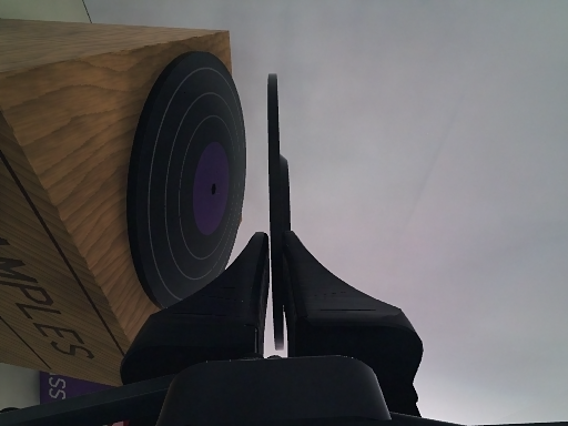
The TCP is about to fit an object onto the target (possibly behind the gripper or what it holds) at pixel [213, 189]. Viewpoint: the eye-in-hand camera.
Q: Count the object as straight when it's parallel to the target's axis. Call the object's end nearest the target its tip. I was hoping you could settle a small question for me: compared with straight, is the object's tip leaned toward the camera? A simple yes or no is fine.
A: Yes

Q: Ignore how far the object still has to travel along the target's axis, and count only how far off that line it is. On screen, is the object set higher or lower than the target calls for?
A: lower

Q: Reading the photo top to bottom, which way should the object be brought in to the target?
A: Toward the top

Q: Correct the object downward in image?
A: No

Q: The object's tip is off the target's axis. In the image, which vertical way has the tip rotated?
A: Down

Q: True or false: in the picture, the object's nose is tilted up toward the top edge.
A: False
